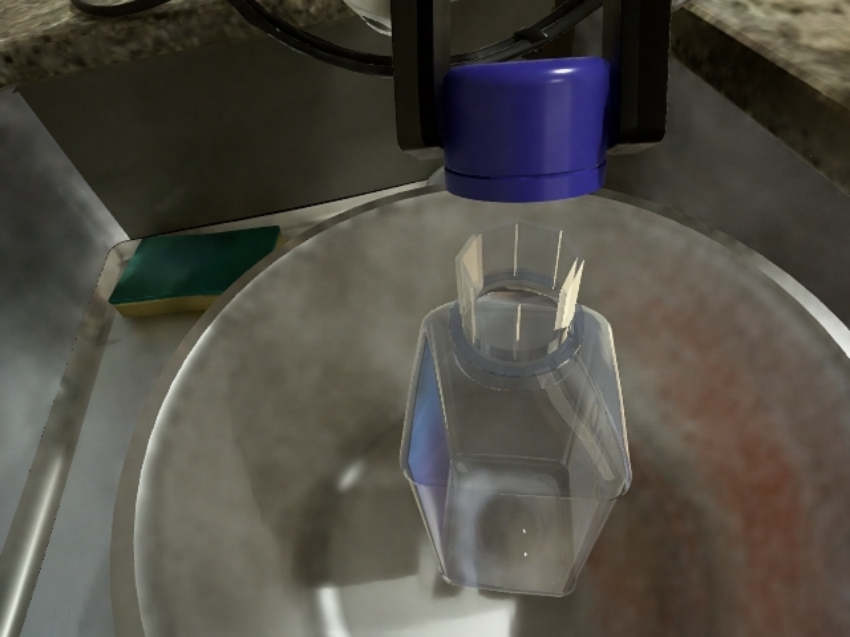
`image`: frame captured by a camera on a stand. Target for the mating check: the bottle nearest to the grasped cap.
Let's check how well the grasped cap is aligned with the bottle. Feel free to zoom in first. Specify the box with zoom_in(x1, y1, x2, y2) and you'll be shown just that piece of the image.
zoom_in(260, 10, 660, 410)
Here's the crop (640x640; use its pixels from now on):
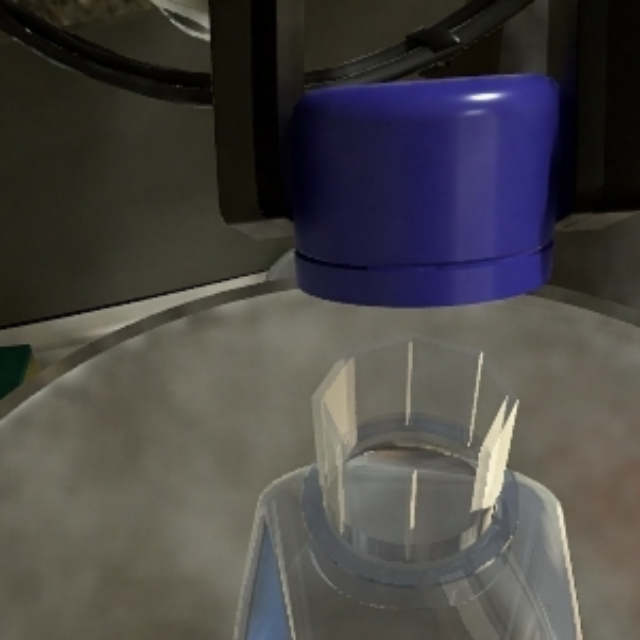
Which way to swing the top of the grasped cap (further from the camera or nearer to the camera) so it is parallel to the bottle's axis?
Nearer
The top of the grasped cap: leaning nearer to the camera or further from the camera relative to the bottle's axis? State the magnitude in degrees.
23° further
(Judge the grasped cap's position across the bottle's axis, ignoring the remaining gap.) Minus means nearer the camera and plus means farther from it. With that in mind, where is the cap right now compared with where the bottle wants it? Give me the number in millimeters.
+10.9 mm
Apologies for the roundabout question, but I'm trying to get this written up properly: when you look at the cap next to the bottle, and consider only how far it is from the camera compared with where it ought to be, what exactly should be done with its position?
Move it closer to the camera
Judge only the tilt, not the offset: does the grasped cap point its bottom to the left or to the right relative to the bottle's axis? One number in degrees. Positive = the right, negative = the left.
1
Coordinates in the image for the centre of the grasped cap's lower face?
(419, 275)
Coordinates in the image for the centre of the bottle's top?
(412, 397)
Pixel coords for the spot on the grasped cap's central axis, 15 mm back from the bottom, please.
(422, 147)
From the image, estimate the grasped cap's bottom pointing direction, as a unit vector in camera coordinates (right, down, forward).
[0.07, 0.88, 0.46]
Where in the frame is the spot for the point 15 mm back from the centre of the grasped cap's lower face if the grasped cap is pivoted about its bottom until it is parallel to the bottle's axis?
(424, 162)
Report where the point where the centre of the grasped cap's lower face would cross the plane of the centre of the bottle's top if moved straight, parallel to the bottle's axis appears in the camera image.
(416, 342)
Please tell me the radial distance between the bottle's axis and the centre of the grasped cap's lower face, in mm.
10.9
